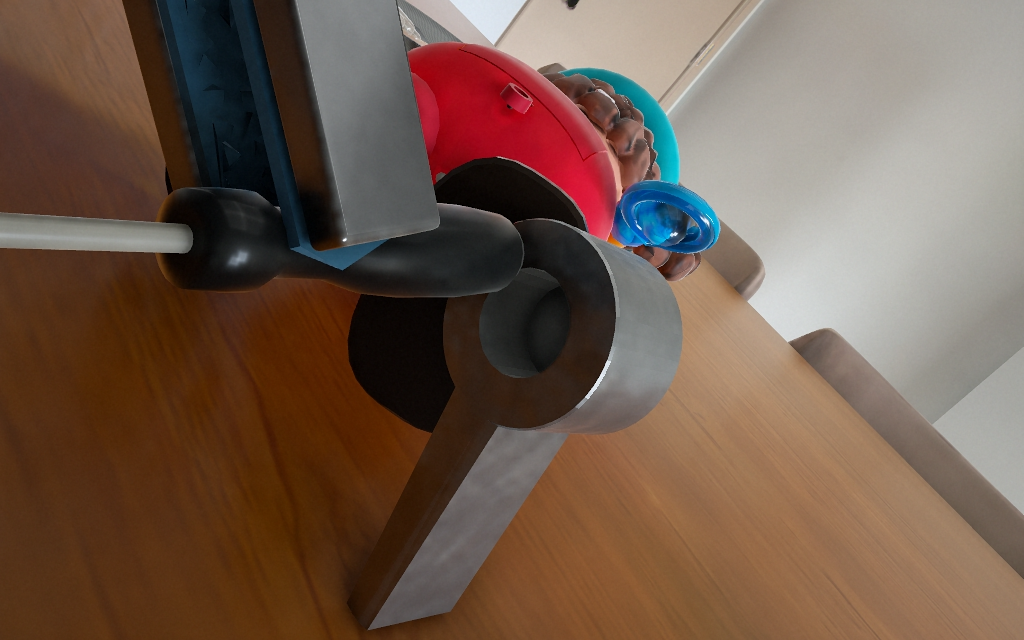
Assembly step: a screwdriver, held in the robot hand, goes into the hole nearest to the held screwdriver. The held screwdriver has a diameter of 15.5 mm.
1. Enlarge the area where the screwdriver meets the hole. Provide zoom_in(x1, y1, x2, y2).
zoom_in(260, 110, 640, 490)
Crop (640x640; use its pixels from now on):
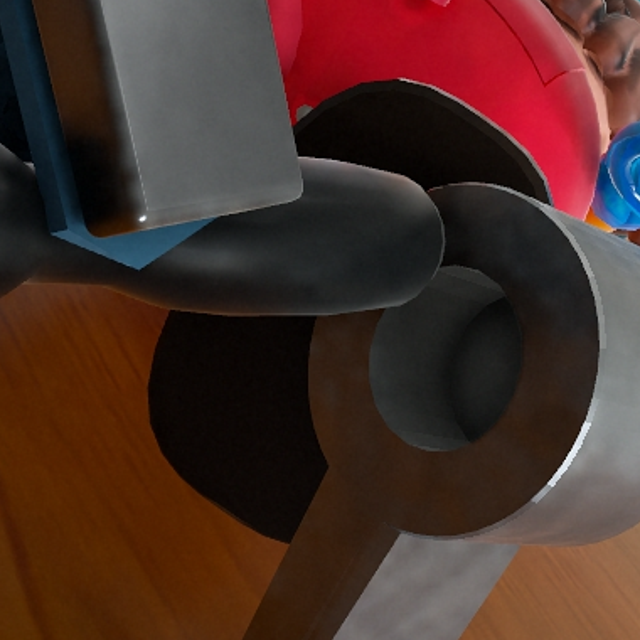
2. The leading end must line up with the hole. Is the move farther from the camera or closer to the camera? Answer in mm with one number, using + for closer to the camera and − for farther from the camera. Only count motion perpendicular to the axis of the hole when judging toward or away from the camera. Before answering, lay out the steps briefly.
Leading end at (405, 241), hole at (442, 357)
Gap along the axis ≈ 1.5 mm
Pushed straight in, it lands at (413, 244)
Its miss has a component of 59.9 px farther from the camera
Scale that way ≈ 7.28 px/mm
Offset = 59.9 / 7.28 = 8.2 mm
=> 8.2
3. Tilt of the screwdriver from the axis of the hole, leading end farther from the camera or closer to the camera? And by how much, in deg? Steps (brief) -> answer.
If it were straight, the screwdriver would be seen about 39° from end-on
It's seen about 34° from end-on
Its tail end leans 39 - 34 = 5° closer to the camera, so its leading end points farther from the camera
=> farther, 5°
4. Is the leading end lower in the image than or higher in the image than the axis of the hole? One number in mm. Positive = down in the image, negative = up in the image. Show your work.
Leading end at (405, 241), hole at (442, 357)
Gap along the axis ≈ 1.5 mm
Pushed straight in, it lands at (413, 244)
Its miss has a component of 100.6 px up in the image
Scale that way ≈ 9.18 px/mm
Offset = 100.6 / 9.18 = 11.0 mm
=> -11.0
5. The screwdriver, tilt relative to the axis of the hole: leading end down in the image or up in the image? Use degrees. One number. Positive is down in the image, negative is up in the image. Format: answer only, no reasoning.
-10
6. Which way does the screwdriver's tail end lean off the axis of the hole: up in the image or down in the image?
down
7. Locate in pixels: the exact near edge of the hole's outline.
(518, 382)
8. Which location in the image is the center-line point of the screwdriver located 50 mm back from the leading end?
(50, 224)
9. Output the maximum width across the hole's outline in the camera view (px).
187 px
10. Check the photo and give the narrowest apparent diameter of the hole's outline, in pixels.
150 px
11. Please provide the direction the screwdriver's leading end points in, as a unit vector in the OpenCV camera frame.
[0.55, -0.04, 0.83]
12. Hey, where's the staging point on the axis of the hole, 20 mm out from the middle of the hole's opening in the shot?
(322, 328)
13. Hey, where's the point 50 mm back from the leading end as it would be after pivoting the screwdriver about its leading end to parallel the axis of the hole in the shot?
(34, 111)
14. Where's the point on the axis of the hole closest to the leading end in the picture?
(434, 355)
